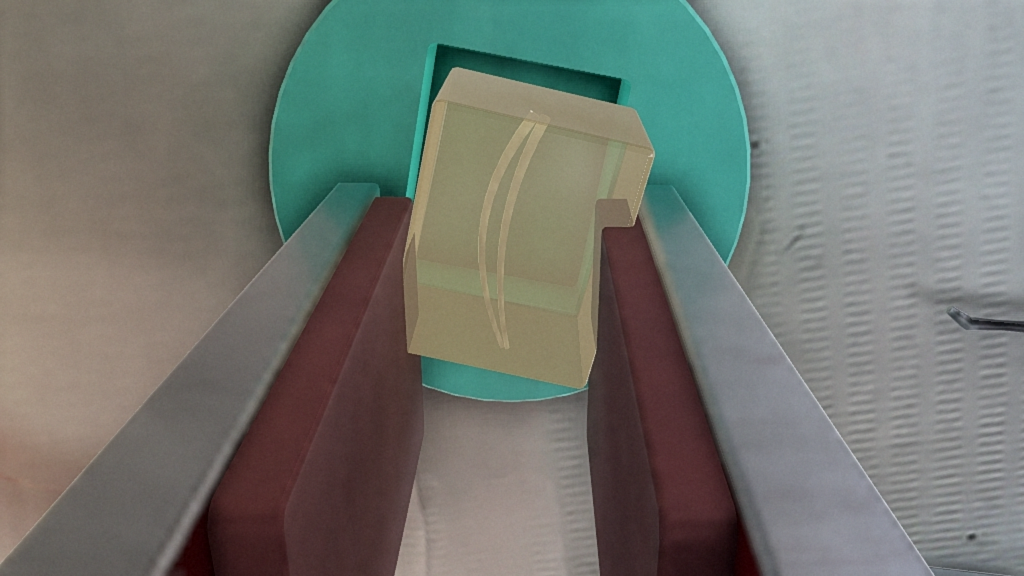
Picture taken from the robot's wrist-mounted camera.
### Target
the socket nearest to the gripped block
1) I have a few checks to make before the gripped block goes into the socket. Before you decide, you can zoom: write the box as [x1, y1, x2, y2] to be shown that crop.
[360, 0, 830, 470]
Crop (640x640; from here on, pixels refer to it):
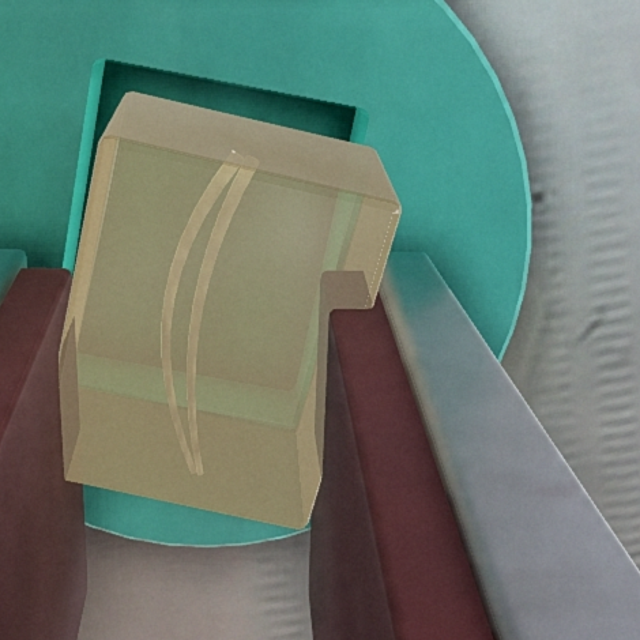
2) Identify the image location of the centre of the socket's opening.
(201, 251)
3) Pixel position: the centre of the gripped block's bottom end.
(216, 270)
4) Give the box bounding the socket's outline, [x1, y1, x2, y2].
[45, 56, 371, 428]
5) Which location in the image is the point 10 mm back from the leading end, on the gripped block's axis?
(212, 323)
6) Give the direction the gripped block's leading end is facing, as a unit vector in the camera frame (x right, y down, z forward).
[0.03, -0.40, 0.91]
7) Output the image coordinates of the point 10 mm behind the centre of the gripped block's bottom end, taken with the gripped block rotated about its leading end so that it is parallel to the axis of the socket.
(214, 306)
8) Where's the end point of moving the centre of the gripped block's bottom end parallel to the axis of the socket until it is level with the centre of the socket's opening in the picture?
(216, 259)
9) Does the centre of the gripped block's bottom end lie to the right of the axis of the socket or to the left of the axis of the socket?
right
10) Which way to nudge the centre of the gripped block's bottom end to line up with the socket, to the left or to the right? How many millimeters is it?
1.0 mm left
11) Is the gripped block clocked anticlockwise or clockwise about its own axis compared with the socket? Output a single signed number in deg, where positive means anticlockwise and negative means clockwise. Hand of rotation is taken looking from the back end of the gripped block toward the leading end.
-2
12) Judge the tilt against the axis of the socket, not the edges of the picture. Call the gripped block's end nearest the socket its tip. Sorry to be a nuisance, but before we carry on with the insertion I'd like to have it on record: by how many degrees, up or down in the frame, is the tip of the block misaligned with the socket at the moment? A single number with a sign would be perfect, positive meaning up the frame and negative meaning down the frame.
+6°
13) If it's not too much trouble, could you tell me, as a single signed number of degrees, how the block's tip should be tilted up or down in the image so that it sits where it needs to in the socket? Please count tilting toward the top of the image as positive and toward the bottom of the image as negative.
-6°
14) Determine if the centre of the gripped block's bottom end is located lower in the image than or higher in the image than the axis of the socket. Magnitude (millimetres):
0.6 mm lower
